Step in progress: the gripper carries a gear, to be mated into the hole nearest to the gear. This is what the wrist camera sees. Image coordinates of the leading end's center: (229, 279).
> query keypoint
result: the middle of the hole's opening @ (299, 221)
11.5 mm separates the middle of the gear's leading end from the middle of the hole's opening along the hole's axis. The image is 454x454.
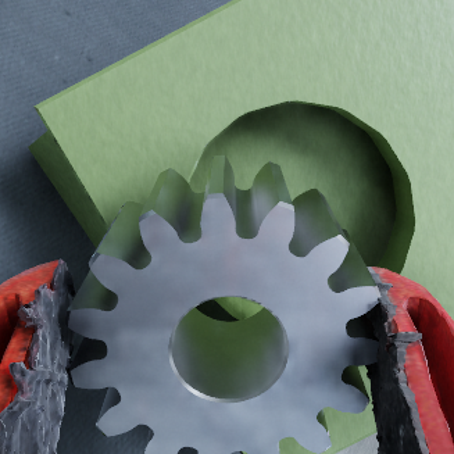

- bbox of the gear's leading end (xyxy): [102, 155, 354, 389]
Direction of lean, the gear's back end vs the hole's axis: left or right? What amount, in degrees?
1° right
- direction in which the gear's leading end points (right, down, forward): [-0.09, -0.32, 0.94]
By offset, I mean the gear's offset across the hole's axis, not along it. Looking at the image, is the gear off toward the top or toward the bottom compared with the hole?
It's off toward the bottom of the image.
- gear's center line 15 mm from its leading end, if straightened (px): (228, 305)
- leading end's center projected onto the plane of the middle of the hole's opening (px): (230, 264)
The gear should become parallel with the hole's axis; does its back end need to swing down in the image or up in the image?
up
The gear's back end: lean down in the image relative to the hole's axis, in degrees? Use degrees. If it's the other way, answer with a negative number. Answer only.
7
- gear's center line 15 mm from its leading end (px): (229, 317)
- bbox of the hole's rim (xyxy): [180, 100, 415, 333]
